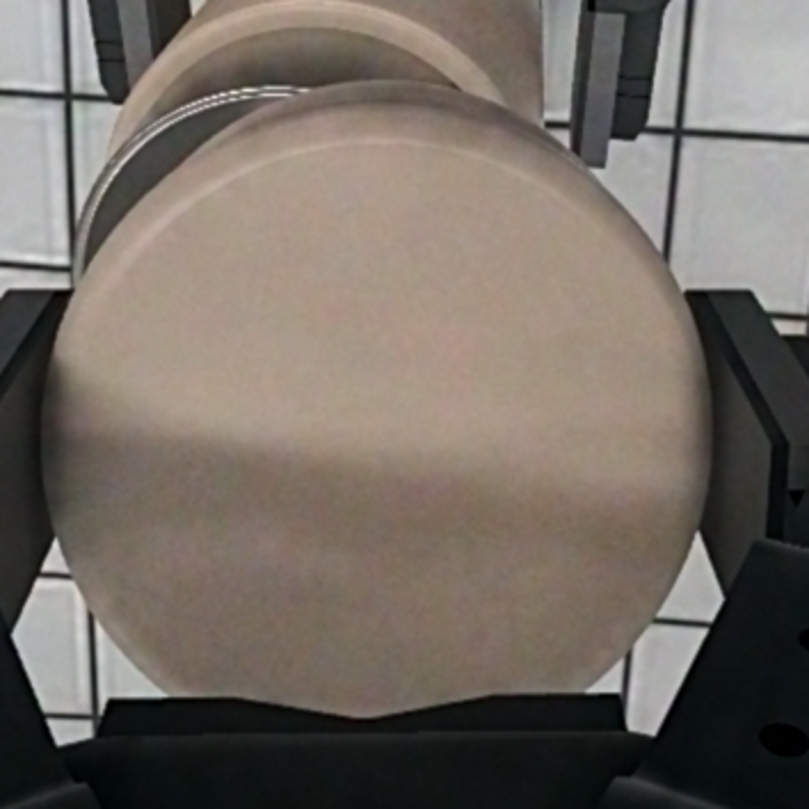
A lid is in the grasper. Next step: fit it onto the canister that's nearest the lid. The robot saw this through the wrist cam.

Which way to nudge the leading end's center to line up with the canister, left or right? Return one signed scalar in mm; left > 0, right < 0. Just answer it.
+13.0
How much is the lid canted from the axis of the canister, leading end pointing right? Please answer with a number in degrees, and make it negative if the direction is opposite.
-1.3
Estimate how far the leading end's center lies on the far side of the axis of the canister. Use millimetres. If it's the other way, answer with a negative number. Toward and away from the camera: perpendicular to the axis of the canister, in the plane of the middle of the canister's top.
-4.2
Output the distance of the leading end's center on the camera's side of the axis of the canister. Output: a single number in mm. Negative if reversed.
+4.2
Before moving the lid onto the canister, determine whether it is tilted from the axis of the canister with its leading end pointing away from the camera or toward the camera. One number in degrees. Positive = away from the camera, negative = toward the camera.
+15.2
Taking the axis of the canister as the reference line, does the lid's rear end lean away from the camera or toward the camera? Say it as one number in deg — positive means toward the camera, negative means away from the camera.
+15.2
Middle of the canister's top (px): [290, 295]
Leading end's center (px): [384, 357]
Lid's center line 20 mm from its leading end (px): [381, 411]
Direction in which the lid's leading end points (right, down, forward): [-0.04, -0.05, 1.00]
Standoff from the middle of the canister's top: 15.4 mm
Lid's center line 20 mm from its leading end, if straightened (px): [363, 457]
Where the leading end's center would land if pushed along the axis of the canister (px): [397, 294]
